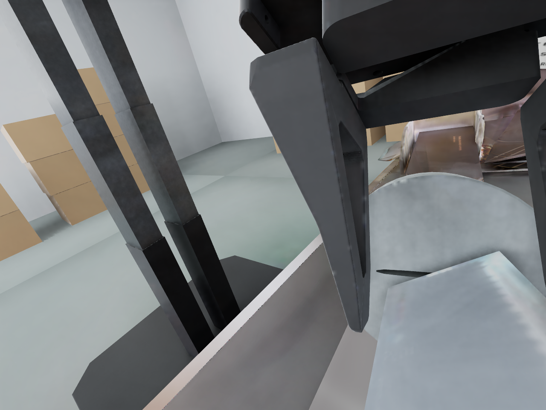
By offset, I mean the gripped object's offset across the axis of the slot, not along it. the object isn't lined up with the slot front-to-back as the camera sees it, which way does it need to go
back, away from the camera
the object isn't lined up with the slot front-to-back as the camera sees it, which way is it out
forward, toward the camera
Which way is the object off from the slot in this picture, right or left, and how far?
Right, 3.2 mm
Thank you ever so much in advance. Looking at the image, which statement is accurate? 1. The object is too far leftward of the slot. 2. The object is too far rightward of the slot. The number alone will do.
2
